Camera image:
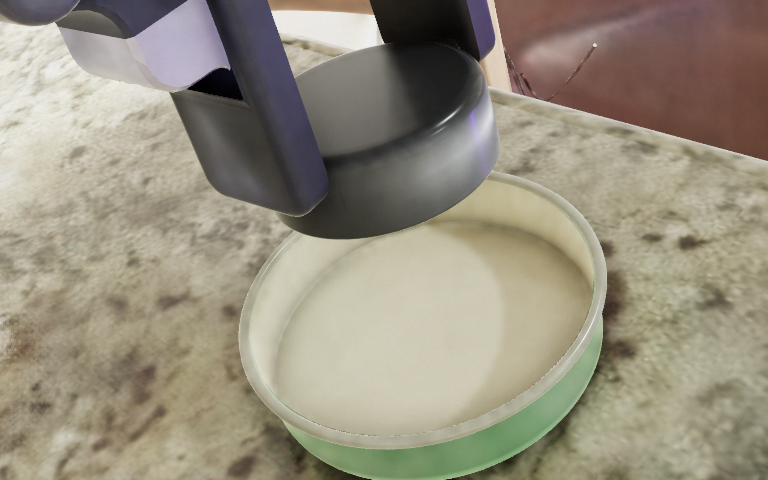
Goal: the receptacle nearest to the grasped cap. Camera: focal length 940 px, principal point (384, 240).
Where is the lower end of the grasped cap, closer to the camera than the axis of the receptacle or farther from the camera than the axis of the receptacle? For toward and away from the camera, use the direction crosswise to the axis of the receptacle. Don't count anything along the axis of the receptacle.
closer
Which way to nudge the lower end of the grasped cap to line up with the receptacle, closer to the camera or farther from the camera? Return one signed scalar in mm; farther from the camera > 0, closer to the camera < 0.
6.0
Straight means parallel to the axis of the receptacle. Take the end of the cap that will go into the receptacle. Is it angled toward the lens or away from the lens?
Toward the lens
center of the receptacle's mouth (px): (414, 287)
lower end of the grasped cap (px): (384, 168)
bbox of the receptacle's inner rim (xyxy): [246, 173, 594, 434]
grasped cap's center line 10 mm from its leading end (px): (368, 118)
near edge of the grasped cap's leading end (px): (405, 231)
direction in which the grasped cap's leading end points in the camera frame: [0.26, 0.78, 0.56]
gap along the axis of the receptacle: 34.3 mm
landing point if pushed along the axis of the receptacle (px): (428, 305)
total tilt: 6 degrees
